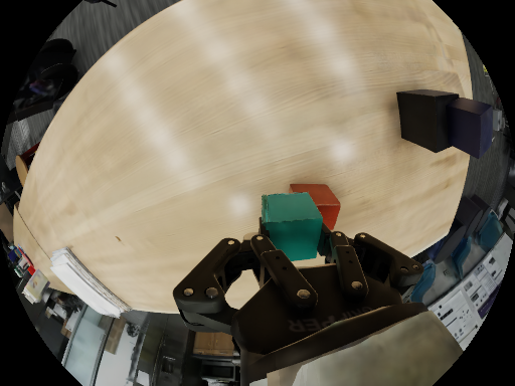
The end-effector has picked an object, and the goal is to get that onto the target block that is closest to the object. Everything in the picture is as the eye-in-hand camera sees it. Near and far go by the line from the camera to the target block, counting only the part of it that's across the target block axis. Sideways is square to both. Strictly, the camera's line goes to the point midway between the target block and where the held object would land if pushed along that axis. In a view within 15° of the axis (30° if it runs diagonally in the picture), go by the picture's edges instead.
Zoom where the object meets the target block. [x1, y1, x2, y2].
[120, 60, 350, 290]
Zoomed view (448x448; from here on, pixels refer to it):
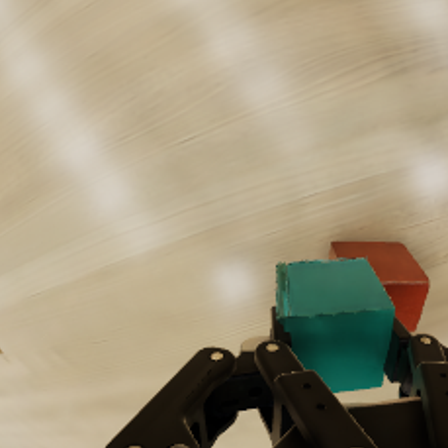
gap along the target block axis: 3 mm
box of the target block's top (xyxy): [333, 281, 432, 352]
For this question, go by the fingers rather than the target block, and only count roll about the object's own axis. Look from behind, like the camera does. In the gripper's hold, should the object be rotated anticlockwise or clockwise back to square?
It should be rotated clockwise by 5.4 degrees.
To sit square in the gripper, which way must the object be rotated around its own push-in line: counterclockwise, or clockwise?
It must be rotated clockwise, by 5.4 degrees.
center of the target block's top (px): (382,319)
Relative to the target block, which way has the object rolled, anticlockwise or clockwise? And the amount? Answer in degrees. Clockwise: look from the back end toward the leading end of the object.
anticlockwise, 5.5 degrees
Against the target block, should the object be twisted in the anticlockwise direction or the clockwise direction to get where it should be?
clockwise
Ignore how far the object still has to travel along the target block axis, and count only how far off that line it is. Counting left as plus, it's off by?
27 mm
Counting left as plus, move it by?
-27 mm
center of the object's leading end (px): (322,298)
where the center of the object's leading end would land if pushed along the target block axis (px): (321,295)
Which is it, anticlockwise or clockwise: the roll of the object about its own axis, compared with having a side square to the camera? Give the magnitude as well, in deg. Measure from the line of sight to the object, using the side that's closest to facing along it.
clockwise, 14.0 degrees
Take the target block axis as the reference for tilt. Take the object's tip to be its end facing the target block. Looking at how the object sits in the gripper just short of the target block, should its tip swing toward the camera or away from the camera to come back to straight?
Its tip should swing 3.8° toward the camera.
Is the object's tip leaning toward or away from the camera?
It's leaning away from the camera.
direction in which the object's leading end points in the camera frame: [-0.02, -0.42, 0.91]
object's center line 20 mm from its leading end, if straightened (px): (328,323)
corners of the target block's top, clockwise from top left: (346,282), (432,281), (410,348), (333,352)
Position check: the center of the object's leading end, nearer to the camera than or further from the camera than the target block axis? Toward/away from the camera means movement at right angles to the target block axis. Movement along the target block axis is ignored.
nearer
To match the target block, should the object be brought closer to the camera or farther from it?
Farther
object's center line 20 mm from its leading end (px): (328,320)
